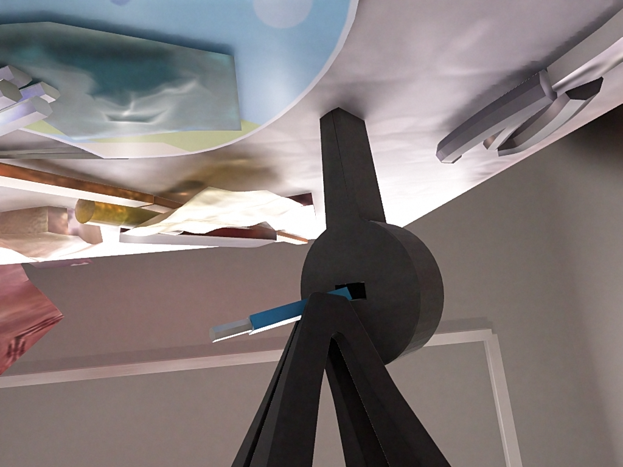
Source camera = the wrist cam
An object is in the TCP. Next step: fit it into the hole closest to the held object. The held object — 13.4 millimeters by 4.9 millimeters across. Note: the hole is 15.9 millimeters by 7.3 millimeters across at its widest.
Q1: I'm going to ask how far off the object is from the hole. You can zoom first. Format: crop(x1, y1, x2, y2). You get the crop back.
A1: crop(190, 200, 410, 420)
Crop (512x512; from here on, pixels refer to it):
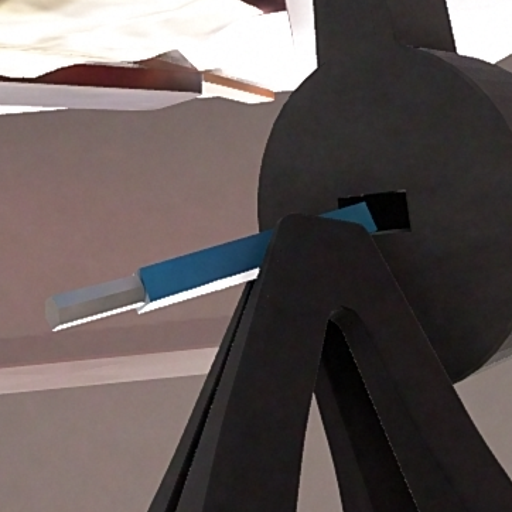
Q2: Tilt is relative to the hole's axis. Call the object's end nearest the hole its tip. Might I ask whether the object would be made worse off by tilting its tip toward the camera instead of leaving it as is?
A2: Yes
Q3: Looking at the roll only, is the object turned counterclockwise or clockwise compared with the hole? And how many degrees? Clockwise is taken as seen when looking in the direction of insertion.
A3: 17° counterclockwise
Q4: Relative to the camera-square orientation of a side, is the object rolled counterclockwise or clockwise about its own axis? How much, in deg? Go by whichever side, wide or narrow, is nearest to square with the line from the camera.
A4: 9° counterclockwise
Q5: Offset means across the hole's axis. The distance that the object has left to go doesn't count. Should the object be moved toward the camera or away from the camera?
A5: away from the camera
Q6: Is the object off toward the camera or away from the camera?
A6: toward the camera
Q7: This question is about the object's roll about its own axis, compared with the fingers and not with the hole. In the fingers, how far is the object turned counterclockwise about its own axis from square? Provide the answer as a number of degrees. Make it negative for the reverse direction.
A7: -1
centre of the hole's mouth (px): (372, 213)
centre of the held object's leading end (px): (354, 227)
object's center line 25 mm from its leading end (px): (229, 264)
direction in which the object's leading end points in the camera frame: [0.80, -0.10, 0.60]
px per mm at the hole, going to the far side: 4.3
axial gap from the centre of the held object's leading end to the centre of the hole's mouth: 10 mm
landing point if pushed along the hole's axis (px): (389, 222)
